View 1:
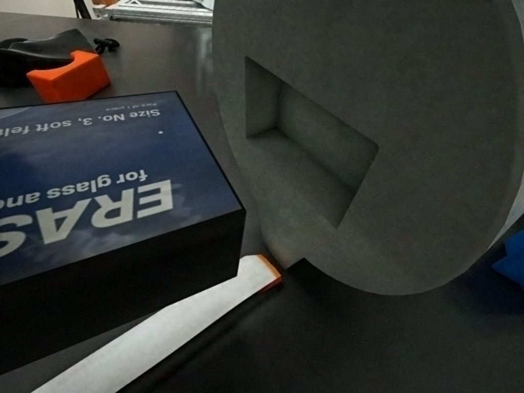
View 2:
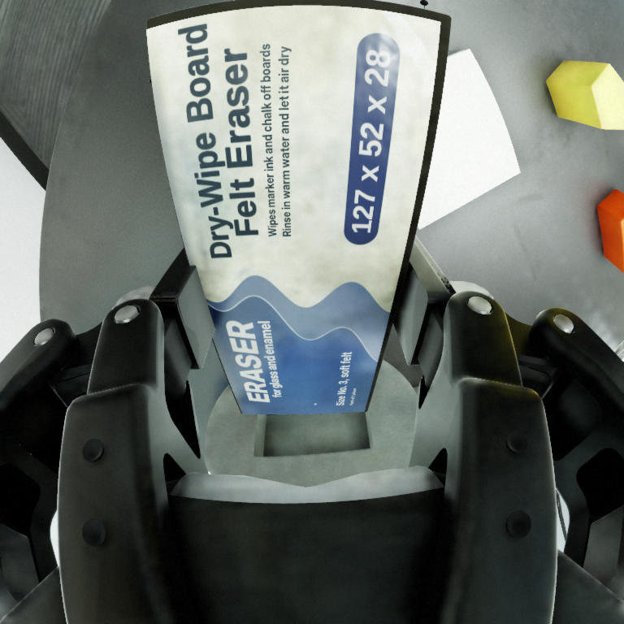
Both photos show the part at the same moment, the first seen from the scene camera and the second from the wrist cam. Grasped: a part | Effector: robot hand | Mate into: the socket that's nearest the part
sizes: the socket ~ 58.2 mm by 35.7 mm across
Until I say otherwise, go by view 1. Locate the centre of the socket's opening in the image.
(290, 141)
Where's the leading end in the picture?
(206, 178)
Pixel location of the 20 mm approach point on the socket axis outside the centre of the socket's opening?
(239, 162)
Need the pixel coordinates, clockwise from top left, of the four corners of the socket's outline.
(244, 53), (380, 146), (337, 230), (245, 138)
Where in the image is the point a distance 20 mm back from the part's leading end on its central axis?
(132, 195)
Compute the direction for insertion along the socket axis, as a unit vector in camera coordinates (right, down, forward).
[0.83, -0.41, 0.38]
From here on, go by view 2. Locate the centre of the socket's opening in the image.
(312, 422)
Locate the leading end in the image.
(304, 384)
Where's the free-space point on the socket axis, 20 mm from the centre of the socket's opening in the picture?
(307, 400)
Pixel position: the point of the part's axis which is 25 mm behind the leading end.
(303, 348)
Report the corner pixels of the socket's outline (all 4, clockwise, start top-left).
(258, 398), (364, 389), (374, 448), (253, 457)
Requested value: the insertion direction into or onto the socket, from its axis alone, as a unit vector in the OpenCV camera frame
[0.12, 0.78, 0.62]
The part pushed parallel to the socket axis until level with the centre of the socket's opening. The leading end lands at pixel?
(312, 421)
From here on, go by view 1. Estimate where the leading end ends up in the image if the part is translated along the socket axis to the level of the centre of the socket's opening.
(289, 143)
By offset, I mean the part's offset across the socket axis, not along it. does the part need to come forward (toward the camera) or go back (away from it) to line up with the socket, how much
forward, 1.0 mm
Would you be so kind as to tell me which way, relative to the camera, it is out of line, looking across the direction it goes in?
Away from the camera
